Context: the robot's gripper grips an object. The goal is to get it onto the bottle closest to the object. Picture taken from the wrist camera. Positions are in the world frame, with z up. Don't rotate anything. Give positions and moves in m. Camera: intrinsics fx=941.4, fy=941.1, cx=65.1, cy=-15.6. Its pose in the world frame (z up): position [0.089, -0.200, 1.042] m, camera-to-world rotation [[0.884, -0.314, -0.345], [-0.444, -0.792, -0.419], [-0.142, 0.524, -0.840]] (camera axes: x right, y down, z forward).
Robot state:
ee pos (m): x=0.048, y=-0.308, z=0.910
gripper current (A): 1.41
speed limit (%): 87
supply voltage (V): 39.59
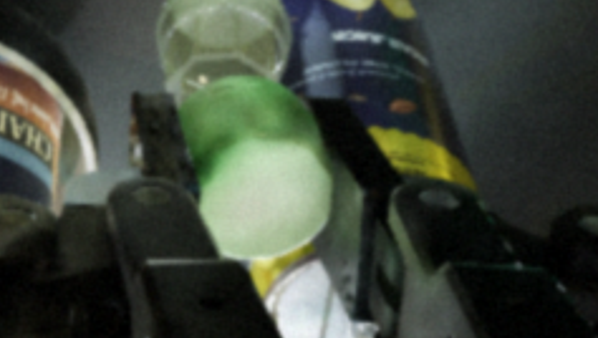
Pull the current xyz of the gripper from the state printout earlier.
x=0.048, y=-0.308, z=0.910
